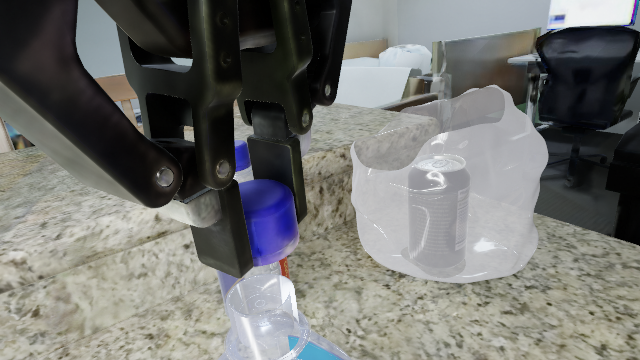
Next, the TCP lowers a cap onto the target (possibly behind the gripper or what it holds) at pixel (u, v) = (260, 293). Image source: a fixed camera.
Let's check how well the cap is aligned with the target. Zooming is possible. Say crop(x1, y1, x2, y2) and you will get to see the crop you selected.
crop(200, 90, 430, 320)
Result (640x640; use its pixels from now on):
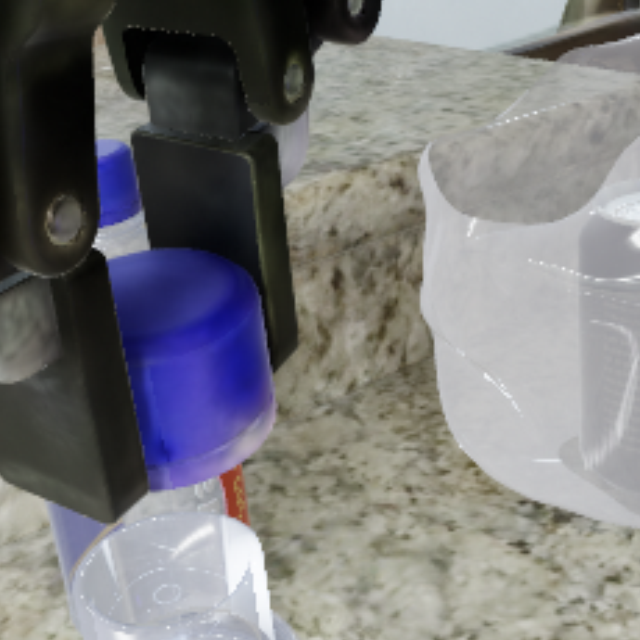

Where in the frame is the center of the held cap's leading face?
[170, 420]

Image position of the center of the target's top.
[168, 566]

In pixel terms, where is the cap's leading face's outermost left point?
[62, 444]

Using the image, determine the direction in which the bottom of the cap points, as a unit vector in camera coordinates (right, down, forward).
[0.08, 0.88, 0.47]

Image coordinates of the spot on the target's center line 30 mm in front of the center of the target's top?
[131, 368]

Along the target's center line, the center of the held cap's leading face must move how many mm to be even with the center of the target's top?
12.3 mm

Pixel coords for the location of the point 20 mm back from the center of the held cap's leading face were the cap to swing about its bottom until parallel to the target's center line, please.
[148, 295]

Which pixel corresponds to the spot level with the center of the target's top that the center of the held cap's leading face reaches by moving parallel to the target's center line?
[183, 491]

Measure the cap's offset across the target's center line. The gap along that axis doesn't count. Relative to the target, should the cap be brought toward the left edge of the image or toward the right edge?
It should be brought toward the left edge.

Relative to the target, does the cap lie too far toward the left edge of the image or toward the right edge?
It lies too far toward the right edge.

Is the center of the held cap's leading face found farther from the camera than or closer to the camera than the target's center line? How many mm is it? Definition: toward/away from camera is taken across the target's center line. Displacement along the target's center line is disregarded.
farther, 16.6 mm

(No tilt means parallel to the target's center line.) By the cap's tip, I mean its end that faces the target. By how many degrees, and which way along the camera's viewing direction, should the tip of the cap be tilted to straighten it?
6° toward the camera

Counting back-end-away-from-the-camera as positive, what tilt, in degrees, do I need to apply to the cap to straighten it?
6 degrees
